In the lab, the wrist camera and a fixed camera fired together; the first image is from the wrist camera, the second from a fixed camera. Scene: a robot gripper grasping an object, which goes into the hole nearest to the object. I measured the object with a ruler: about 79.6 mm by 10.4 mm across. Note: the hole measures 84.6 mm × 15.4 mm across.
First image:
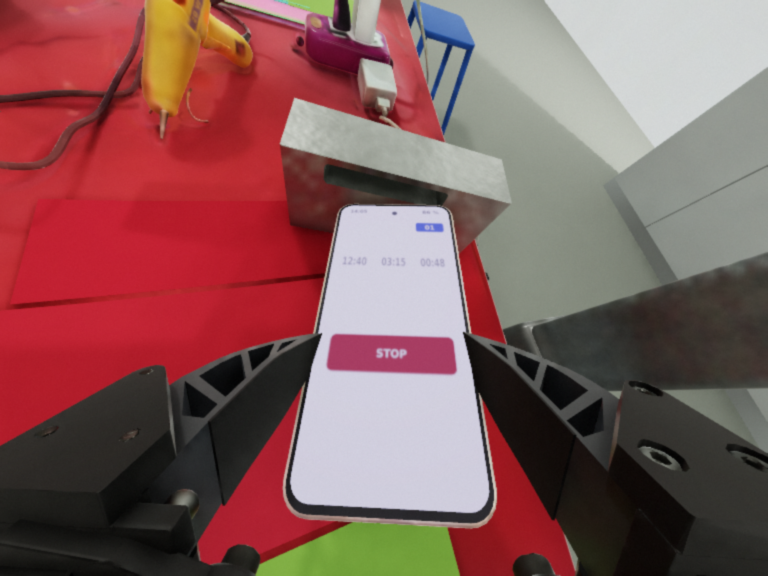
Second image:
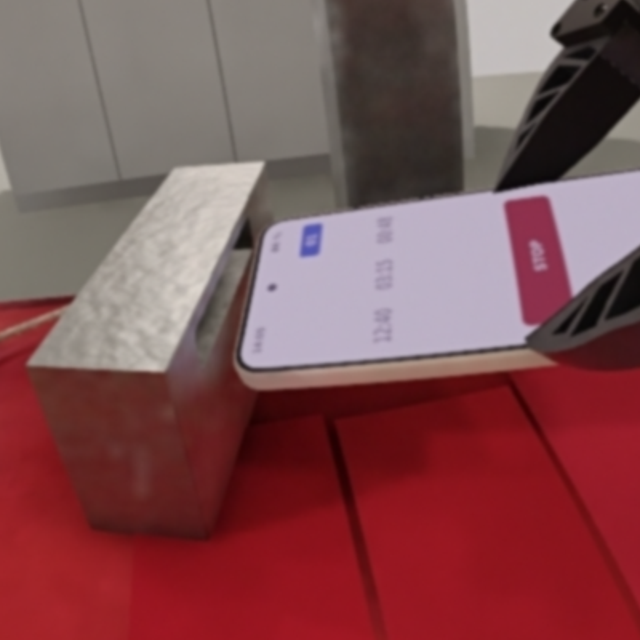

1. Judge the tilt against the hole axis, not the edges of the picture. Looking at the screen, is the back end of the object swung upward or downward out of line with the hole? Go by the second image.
upward
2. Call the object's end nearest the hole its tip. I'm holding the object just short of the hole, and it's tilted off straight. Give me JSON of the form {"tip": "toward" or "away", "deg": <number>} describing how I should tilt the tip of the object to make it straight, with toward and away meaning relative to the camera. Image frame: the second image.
{"tip": "toward", "deg": 6}
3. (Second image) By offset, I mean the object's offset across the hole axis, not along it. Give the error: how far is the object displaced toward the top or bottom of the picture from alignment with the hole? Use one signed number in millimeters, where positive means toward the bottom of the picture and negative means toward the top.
+6.2 mm
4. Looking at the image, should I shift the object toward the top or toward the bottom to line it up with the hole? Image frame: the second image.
Shift it toward the top of the image.
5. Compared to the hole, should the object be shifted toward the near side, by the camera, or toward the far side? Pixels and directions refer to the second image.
Toward the near side, 14.6 mm.
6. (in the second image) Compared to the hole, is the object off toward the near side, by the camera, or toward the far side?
Toward the far side, 14.6 mm.
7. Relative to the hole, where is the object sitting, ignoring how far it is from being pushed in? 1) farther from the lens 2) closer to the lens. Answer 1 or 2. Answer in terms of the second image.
1
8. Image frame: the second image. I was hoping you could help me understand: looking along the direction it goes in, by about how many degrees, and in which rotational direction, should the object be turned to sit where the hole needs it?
16° clockwise
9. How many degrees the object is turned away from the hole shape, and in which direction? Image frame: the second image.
16° counterclockwise
